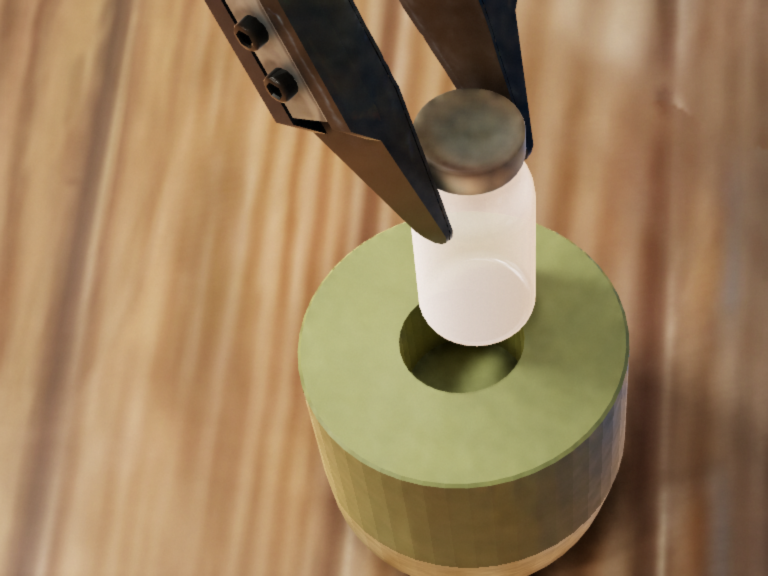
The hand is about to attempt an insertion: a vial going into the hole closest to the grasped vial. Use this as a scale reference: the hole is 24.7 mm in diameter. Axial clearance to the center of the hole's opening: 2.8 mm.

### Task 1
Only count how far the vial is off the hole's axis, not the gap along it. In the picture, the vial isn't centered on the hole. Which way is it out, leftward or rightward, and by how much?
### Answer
Rightward, 4 mm

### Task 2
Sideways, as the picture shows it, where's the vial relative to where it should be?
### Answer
Too far right

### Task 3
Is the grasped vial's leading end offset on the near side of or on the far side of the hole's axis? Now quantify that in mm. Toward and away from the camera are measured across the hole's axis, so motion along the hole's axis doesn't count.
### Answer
Far side, 7 mm

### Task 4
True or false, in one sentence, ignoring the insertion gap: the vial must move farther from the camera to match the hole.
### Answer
False, it must not move farther from the camera.

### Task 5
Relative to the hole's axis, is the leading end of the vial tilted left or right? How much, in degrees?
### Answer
Left, 1 degree

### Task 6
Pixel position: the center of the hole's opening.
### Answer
[461, 339]

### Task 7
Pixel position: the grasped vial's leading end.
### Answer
[477, 301]

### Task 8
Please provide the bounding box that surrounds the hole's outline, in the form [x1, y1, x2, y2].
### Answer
[399, 288, 524, 392]

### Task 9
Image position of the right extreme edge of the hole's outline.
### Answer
[524, 333]

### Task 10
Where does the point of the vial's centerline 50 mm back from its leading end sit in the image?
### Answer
[468, 135]

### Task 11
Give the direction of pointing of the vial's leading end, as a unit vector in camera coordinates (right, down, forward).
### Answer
[0.08, 0.58, 0.81]

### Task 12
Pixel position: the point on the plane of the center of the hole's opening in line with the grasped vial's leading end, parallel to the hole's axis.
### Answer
[477, 309]

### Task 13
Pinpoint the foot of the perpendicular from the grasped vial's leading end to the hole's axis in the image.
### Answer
[460, 331]

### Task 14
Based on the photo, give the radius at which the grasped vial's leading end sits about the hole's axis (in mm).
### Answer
8 mm
